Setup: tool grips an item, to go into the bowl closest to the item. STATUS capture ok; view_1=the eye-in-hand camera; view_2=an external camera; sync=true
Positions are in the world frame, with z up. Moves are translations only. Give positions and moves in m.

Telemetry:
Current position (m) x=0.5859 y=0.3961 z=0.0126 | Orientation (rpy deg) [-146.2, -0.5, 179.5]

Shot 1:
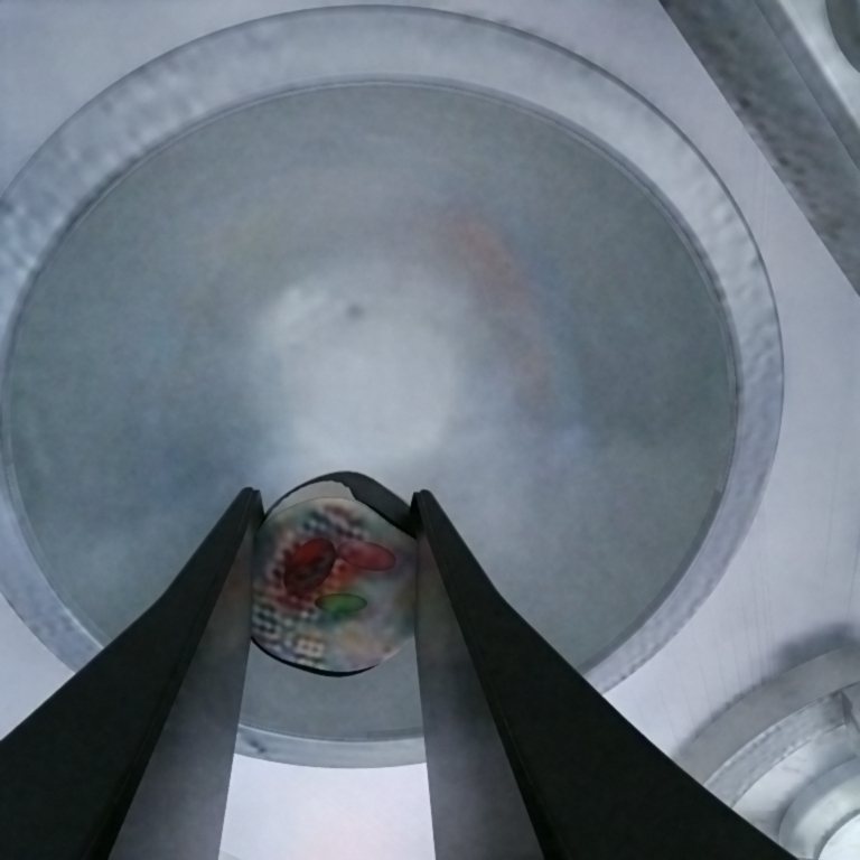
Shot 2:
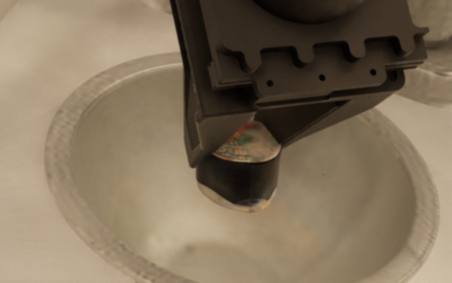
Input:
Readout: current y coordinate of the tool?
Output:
0.3961 m

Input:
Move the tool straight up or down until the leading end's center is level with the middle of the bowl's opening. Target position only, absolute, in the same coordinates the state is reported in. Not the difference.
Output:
x=0.5859 y=0.3961 z=0.0105

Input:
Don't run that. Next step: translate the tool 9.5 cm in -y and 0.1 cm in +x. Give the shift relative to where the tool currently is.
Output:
x=0.0010 y=-0.0950 z=0.0000

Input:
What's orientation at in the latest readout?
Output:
[-146.2, -0.5, 179.5]
